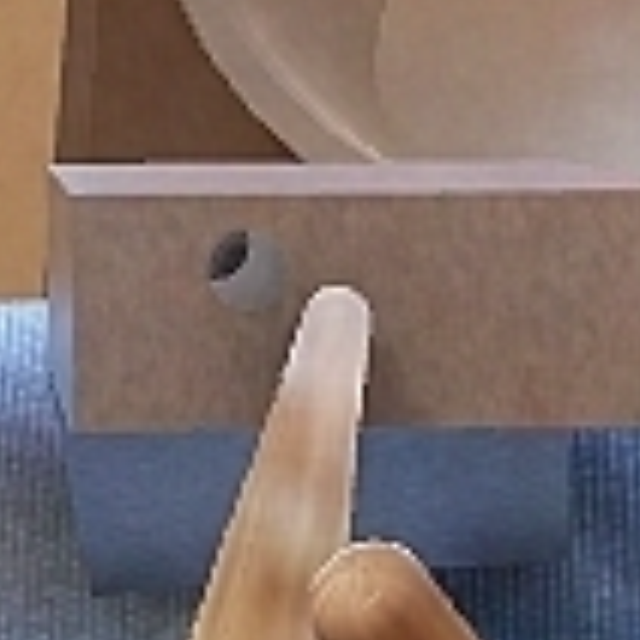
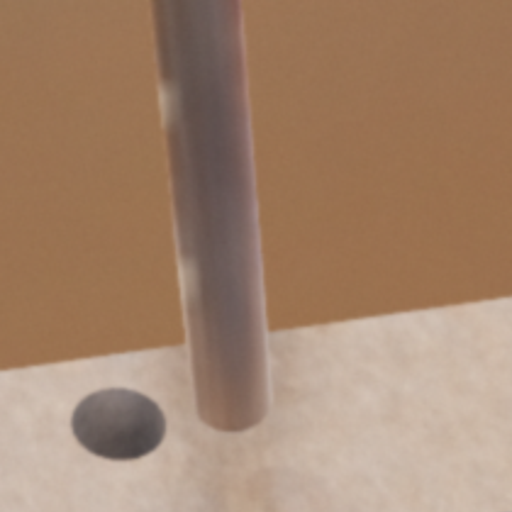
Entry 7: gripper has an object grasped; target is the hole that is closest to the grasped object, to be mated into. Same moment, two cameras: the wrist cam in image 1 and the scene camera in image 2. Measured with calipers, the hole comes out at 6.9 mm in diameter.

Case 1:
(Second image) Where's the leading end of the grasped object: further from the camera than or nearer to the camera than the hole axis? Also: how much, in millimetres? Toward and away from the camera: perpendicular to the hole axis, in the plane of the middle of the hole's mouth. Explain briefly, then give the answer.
Leading end at [233, 409], hole at [118, 424]
Gap along the axis ≈ 4.4 mm
Pushed straight in, it lands at [229, 449]
Its miss has a component of 13.0 px nearer to the camera
Scale that way ≈ 10.48 px/mm
Offset = 13.0 / 10.48 = 1.2 mm
=> 1.2 mm nearer
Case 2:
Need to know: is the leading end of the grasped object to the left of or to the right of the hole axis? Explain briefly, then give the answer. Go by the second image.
Leading end at [233, 409], hole at [118, 424]
Gap along the axis ≈ 4.4 mm
Pushed straight in, it lands at [229, 449]
Its miss has a component of 112.4 px to the right
Scale that way ≈ 13.81 px/mm
Offset = 112.4 / 13.81 = 8.1 mm
=> Right
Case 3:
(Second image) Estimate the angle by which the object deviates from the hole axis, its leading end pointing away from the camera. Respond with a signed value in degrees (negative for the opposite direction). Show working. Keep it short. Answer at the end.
Leading end at [233, 409]
30 mm back along its center line: [210, 165]
If it were straight, that would be at [265, 130]
The difference has a component of 37.1 px nearer to the camera
At about 10.61 px/mm, that's 37.1 / 10.61 = 3.5 mm
Its back end leans asin(3.5 / 30) = 7° that way, so its leading end points further from the camera
=> 7
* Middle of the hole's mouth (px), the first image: [247, 269]
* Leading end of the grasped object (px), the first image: [337, 318]
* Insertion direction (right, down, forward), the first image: [-0.03, 0.11, 0.99]
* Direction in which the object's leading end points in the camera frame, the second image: [0.06, 0.57, 0.82]
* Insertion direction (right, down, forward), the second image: [-0.07, 0.65, 0.75]
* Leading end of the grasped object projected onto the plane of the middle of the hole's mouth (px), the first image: [331, 313]
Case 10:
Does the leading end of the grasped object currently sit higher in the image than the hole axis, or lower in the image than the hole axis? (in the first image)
Lower
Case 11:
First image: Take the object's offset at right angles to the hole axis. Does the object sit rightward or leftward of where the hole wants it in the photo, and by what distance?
Rightward, 7.3 mm
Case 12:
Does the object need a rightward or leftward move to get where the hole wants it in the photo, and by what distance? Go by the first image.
Leftward, 7.3 mm
